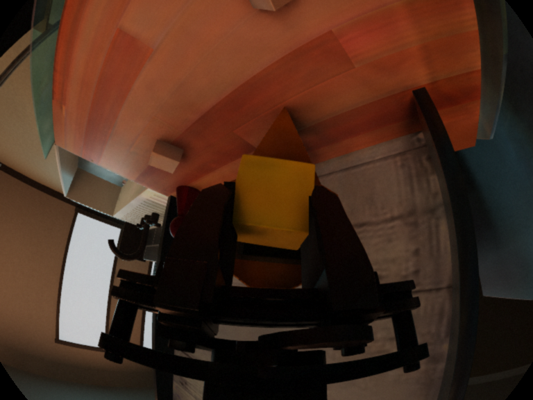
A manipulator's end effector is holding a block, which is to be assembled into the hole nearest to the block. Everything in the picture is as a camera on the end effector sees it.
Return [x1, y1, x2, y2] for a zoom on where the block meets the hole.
[210, 160, 350, 300]
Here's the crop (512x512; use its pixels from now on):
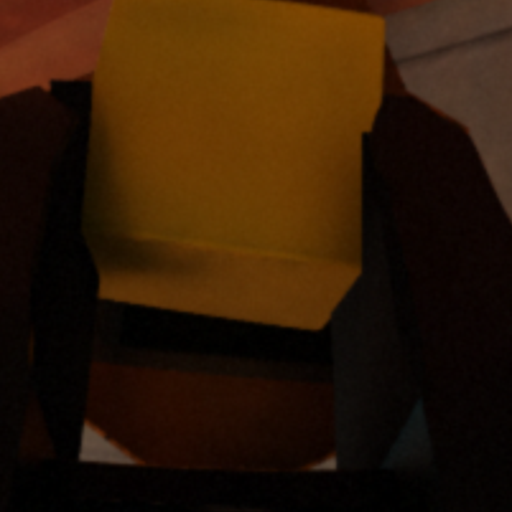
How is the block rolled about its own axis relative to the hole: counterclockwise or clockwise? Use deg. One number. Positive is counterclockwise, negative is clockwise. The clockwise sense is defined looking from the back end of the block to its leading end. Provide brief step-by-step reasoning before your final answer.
Across its leading end, its midline runs from x=113, y=193 to x=332, y=226
Matched to the hole, that would run from x=112, y=198 to x=333, y=221
So it's rolled about 3° clockwise
So: -3
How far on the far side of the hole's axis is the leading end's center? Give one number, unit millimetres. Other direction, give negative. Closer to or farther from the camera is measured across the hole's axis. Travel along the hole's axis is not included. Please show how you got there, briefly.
Leading end at x=222, y=210, hole at x=236, y=233
Gap along the axis ≈ 3.6 mm
Pushed straight in, it lands at x=223, y=218
Its miss has a component of 16.0 px farther from the camera
Scale that way ≈ 6.98 px/mm
Offset = 16.0 / 6.98 = 2.3 mm
So: 2.3
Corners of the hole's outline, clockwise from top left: x=129, y=114, x=365, y=130, x=356, y=365, x=95, y=342
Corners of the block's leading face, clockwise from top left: x=133, y=98, x=341, y=129, x=321, y=332, x=91, y=297
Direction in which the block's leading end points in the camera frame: [-0.02, 0.41, 0.91]
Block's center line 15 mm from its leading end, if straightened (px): x=218, y=167
